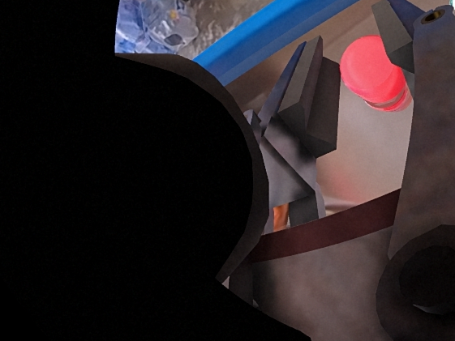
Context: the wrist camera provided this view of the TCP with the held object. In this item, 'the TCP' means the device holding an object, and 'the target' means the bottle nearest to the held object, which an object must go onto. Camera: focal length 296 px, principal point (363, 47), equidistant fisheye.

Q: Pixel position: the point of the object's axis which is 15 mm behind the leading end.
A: (370, 65)
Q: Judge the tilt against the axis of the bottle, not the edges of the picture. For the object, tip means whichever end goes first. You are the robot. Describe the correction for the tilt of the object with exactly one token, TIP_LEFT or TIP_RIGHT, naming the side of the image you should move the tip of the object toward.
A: TIP_LEFT
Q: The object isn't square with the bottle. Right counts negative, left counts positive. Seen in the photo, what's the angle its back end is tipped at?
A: 7.2°
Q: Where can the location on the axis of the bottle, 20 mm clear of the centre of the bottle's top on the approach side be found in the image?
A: (368, 75)
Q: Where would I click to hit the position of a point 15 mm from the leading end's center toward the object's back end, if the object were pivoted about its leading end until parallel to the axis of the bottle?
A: (374, 69)
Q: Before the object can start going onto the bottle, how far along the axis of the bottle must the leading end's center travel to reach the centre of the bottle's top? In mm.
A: Hard to tell from nearly end-on: about 0 to 12 mm. A look from the side would settle it.
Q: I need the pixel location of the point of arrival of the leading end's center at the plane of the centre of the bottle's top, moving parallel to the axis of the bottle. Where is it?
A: (380, 75)
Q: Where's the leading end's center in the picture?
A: (379, 74)
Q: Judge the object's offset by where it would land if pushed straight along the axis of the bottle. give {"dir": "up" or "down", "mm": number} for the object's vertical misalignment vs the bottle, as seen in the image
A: {"dir": "up", "mm": 2.8}
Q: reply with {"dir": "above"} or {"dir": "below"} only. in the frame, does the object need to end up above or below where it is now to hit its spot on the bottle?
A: {"dir": "below"}
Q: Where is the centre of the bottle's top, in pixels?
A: (376, 81)
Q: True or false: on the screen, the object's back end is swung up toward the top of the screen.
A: True
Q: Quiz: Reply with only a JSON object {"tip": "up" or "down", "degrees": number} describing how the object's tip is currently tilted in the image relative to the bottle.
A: {"tip": "down", "degrees": 9.0}
